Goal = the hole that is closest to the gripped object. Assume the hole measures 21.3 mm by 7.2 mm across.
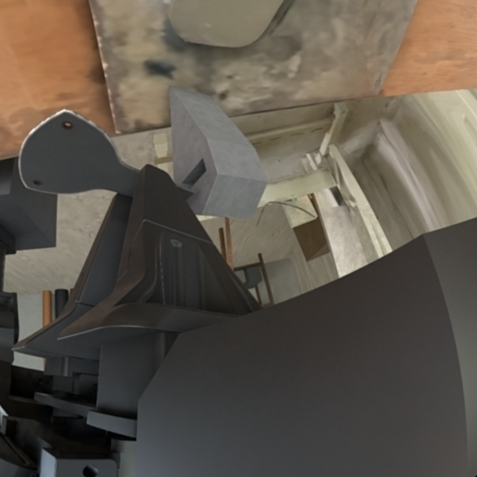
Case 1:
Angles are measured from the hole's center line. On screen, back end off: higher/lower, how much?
Higher, 9.4°
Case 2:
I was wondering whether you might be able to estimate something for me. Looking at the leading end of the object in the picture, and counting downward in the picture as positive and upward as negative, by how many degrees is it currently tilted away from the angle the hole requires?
+9.4°
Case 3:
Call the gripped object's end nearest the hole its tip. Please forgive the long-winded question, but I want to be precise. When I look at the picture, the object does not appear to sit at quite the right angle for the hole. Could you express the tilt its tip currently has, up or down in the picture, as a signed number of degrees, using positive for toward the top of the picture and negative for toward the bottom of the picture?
-9.4°
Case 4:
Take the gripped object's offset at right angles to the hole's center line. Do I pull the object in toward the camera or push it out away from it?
Push it out away from the camera, 4 mm.
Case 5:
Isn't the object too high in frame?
No
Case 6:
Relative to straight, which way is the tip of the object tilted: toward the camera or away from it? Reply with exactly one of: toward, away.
away
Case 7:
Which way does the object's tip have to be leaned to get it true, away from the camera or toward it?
Toward
